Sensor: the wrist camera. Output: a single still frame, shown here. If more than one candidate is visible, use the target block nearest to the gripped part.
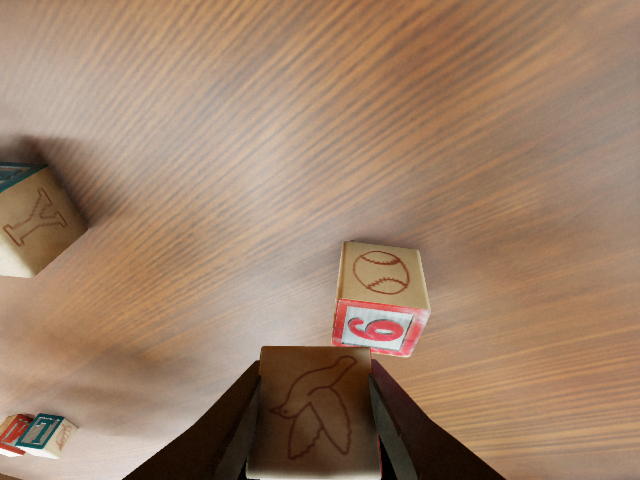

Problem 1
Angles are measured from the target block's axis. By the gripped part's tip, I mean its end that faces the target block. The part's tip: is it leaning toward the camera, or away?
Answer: toward
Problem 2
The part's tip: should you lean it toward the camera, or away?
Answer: away
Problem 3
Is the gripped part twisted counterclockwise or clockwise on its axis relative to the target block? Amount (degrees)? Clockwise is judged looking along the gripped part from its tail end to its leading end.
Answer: Counterclockwise, 2 deg
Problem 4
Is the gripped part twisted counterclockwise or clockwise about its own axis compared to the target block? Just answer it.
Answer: Counterclockwise
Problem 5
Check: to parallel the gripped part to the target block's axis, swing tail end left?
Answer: Yes
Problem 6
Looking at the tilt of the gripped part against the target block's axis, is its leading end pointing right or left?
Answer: Left
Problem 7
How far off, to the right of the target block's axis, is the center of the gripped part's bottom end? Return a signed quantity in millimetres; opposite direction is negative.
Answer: -19.3
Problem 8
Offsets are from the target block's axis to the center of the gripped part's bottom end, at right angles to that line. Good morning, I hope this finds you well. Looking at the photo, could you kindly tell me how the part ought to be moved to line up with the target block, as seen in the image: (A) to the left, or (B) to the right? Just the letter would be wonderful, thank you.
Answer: B
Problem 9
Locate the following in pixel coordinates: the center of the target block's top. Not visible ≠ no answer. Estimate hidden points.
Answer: (376, 331)
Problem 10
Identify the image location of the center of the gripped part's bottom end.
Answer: (316, 360)
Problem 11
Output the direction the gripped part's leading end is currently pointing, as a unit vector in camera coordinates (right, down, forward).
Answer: [0.01, -0.79, 0.61]
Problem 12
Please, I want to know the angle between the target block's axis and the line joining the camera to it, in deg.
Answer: 56 deg
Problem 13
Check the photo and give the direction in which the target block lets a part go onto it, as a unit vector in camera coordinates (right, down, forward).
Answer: [0.12, -0.64, 0.76]
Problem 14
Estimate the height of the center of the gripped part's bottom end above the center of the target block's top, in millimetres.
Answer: 13.2 mm
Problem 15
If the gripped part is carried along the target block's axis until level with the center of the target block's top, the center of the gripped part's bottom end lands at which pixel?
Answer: (321, 324)
